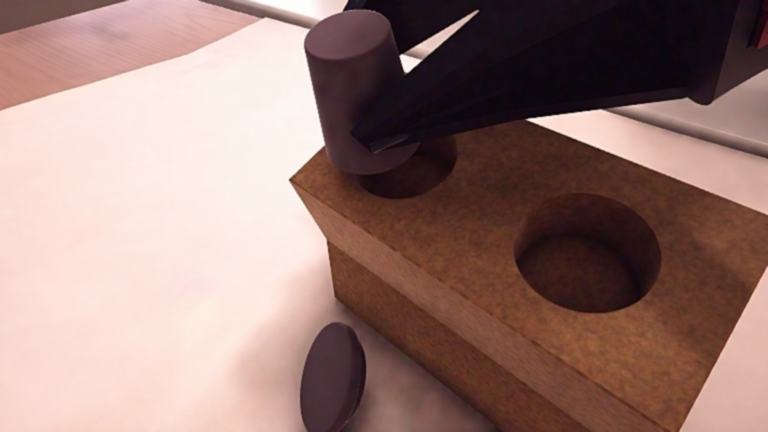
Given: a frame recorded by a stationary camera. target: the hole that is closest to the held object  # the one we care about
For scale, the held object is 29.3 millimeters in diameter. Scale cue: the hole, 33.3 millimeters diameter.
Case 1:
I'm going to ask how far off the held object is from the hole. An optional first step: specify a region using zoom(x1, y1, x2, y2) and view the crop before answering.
zoom(200, 0, 510, 310)
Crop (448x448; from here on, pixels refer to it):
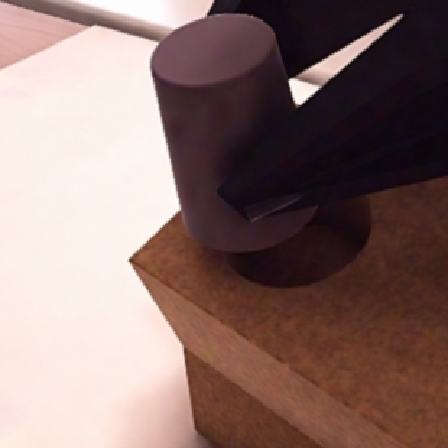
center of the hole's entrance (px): x=294, y=224
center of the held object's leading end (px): x=250, y=199
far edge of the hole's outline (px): x=277, y=172
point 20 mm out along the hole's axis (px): x=275, y=155
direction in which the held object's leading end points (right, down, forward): [0.17, 0.59, 0.79]
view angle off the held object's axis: 48°
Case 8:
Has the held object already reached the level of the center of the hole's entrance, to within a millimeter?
no
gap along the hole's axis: 8 mm
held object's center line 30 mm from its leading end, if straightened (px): x=208, y=79
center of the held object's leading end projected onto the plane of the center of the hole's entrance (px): x=258, y=223
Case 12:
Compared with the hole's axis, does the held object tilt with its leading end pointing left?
yes
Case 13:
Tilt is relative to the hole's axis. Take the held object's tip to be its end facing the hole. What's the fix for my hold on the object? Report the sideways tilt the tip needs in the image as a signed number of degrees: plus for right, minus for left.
4°
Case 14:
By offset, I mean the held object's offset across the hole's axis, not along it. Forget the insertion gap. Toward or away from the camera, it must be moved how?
Toward the camera
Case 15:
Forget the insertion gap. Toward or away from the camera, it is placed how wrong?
Too far away from the camera
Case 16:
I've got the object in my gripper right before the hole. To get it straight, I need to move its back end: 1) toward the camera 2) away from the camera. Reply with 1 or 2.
1
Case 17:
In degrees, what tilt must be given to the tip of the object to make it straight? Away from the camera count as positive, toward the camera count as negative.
+2°
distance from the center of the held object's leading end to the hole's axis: 8 mm
